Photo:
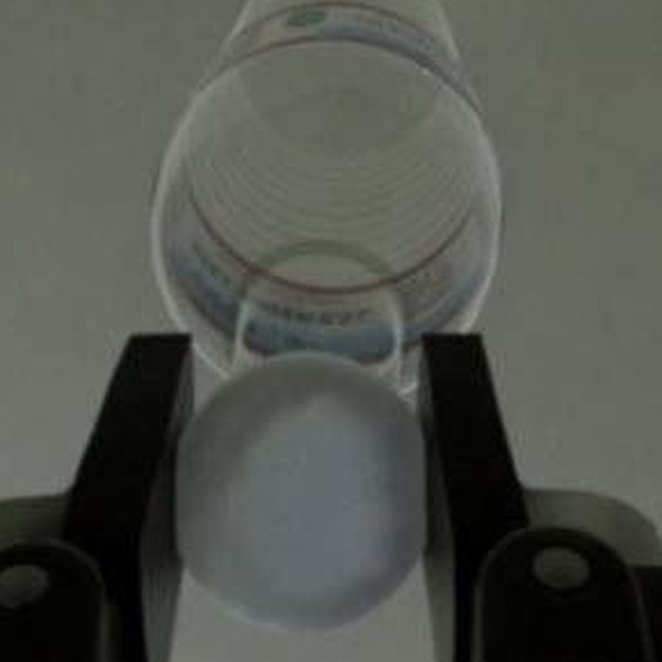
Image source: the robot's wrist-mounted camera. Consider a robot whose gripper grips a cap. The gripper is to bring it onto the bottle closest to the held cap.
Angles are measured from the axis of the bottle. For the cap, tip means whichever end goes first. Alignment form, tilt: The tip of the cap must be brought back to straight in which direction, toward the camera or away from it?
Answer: The tip must be brought back 26.6° toward the camera.
